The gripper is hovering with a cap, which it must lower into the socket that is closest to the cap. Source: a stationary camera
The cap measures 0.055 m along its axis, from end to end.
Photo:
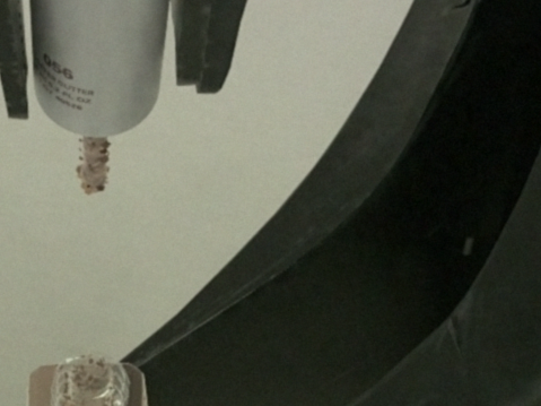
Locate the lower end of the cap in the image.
(92, 186)
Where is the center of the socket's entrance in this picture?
(90, 373)
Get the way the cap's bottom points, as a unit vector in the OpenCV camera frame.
[-0.05, 0.40, 0.91]
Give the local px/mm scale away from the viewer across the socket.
4.8
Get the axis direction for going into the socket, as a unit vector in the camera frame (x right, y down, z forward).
[-0.04, 0.74, 0.67]
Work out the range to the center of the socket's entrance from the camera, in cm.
18.8 cm
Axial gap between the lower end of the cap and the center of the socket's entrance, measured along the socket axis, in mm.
35.2 mm
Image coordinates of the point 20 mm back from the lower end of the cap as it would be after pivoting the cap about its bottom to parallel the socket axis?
(94, 59)
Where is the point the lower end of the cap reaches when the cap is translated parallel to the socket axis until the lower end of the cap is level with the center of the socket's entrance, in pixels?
(90, 365)
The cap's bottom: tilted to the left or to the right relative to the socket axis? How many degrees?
0.5 deg left
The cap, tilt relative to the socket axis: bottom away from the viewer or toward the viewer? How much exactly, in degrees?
23.8 deg away
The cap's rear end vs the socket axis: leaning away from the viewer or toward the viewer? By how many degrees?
23.8 deg toward
